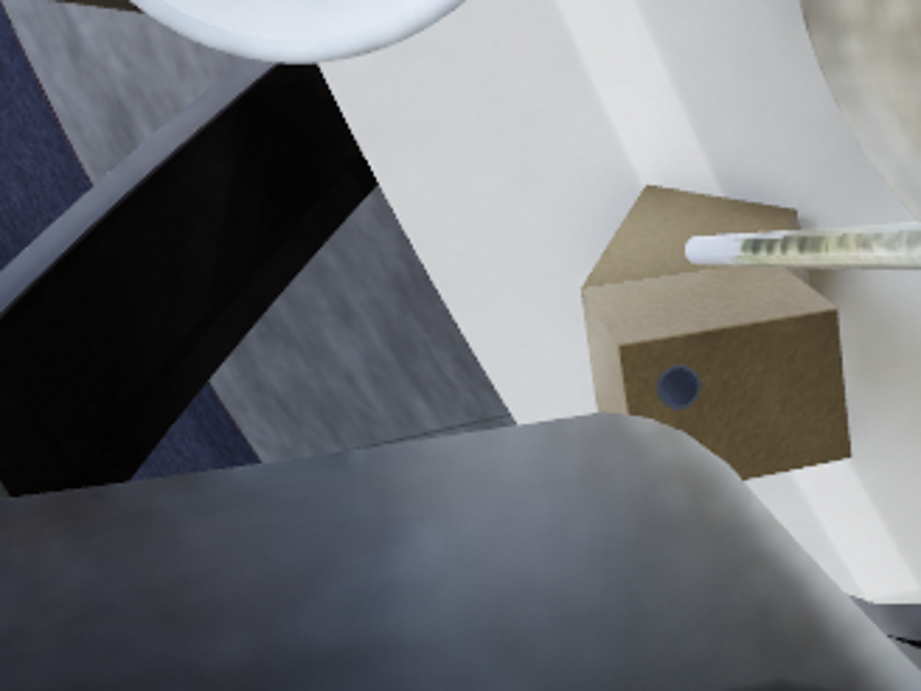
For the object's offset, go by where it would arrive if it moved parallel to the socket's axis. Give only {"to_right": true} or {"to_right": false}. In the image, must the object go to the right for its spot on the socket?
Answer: {"to_right": false}

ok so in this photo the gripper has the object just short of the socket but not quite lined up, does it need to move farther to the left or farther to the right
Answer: farther to the left

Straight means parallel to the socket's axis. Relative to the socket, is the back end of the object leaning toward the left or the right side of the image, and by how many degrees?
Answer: Toward the right side, 4 degrees

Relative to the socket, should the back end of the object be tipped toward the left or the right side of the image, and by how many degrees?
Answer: Toward the left side, 4 degrees

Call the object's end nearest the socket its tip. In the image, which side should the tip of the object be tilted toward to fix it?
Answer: Right

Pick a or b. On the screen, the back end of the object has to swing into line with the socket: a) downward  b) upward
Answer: a

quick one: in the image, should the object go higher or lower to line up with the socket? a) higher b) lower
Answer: b
